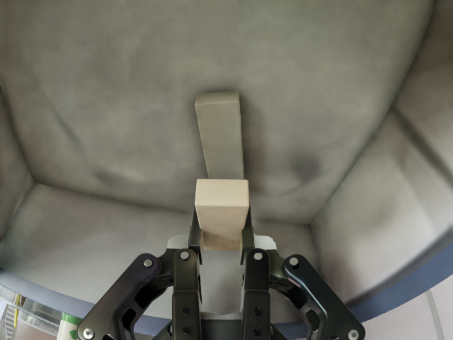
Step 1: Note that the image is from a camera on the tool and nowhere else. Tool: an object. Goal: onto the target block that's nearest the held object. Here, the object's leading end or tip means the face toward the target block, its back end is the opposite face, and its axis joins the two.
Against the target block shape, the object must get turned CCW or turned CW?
CCW
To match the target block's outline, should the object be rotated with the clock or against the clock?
against
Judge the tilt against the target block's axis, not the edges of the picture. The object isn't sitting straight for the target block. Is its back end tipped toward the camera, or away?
Away
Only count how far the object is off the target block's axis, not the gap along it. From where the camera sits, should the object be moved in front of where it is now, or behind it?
in front
